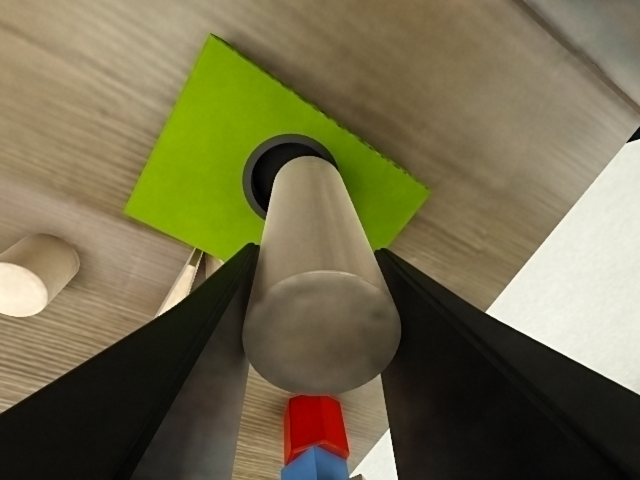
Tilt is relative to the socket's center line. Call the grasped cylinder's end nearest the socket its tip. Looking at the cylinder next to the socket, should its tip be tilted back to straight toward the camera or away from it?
Its tip should be tilted back toward the camera.
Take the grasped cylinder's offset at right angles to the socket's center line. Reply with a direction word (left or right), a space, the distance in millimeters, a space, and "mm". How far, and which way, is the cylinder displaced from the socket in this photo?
right 6.1 mm
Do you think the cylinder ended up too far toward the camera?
No
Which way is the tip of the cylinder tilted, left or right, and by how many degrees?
Right, 3 degrees
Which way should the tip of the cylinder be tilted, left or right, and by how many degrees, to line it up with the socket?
Left, 3 degrees
